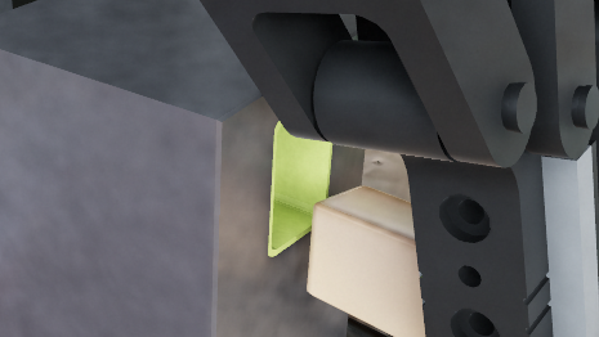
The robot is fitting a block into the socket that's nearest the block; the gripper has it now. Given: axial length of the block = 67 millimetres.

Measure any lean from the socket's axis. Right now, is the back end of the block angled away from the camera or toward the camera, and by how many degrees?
Toward the camera, 5.2 degrees

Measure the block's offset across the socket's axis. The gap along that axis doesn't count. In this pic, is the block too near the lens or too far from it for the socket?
Too far

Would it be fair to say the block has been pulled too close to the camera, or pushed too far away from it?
pushed

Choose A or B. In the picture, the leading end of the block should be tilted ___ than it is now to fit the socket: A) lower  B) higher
A

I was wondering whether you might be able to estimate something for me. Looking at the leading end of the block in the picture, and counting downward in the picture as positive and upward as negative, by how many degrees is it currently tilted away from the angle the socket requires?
-2.8°

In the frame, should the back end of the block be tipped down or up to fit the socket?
up

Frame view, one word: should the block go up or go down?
up

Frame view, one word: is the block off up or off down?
down
